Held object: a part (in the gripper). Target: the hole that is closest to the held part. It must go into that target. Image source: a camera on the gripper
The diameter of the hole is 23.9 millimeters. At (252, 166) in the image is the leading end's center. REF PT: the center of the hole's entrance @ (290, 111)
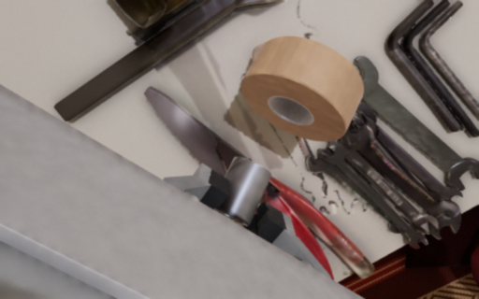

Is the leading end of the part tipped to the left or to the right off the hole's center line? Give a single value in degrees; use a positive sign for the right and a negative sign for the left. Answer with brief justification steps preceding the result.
Leading end at (252, 166)
20 mm back along its center line: (235, 203)
If it were straight, that would be at (233, 202)
The difference has a component of 2.4 px to the right
At about 2.14 px/mm, that's 2.4 / 2.14 = 1.1 mm
Its back end leans asin(1.1 / 20) = 3° that way, so its leading end points to the left
=> -3
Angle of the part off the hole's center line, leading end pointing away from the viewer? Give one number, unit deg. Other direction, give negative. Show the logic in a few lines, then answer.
If it were straight, the part would be seen about 78° from end-on
It's seen about 77° from end-on
Its back end leans 78 - 77 = 1° toward the viewer, so its leading end points away from the viewer
=> 1
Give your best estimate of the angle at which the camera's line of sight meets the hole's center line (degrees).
65°
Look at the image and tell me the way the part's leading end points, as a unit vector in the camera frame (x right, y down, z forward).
[0.43, -0.87, 0.25]
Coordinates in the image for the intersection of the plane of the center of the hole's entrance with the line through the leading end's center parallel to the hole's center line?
(284, 108)
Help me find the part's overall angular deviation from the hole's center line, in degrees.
3°
